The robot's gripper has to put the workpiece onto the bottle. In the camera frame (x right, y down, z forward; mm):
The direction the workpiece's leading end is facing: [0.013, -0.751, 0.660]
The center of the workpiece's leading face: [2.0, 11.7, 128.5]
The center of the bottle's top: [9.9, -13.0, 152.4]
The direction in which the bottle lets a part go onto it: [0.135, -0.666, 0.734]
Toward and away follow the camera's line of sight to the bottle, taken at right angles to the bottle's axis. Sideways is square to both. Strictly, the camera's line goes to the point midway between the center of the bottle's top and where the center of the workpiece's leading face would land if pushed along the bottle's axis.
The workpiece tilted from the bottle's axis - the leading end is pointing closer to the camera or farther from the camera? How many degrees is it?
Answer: 6° closer

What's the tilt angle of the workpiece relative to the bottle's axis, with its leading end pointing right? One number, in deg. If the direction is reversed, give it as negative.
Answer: -7

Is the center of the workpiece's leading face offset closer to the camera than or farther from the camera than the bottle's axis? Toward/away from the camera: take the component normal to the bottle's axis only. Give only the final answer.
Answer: farther

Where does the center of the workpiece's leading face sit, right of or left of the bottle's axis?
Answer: left
